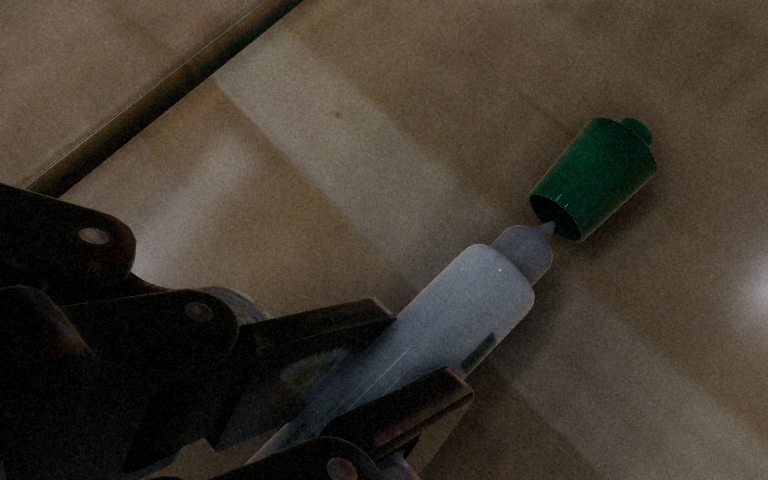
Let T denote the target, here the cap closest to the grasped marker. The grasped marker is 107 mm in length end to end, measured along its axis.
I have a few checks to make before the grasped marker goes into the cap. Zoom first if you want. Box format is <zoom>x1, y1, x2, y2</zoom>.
<zoom>410, 90, 690, 370</zoom>
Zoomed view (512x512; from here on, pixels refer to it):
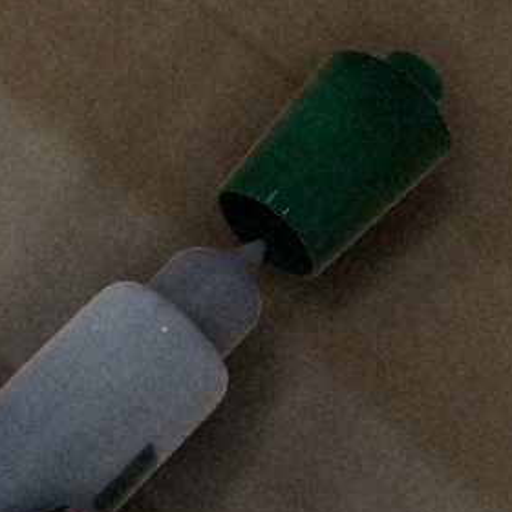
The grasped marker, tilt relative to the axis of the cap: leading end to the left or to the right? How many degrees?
Right, 1°
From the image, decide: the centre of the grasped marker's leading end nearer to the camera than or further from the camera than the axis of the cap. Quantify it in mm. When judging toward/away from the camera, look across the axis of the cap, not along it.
Nearer, 4 mm
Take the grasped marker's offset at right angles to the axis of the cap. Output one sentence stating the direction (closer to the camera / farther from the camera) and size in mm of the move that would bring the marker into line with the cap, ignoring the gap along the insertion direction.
Move it 4 mm farther from the camera.
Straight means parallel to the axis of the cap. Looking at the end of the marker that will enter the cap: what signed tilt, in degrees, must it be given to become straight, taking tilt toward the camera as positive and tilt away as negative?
4°
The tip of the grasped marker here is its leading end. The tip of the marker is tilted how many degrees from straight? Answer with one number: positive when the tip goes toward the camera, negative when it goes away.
-4°
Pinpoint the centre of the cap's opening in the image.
(265, 233)
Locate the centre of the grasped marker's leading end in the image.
(262, 243)
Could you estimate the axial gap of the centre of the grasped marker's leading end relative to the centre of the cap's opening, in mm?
3 mm
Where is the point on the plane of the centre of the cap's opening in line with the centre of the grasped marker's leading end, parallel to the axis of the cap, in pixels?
(277, 227)
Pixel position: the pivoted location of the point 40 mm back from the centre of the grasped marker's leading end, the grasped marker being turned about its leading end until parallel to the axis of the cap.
(17, 501)
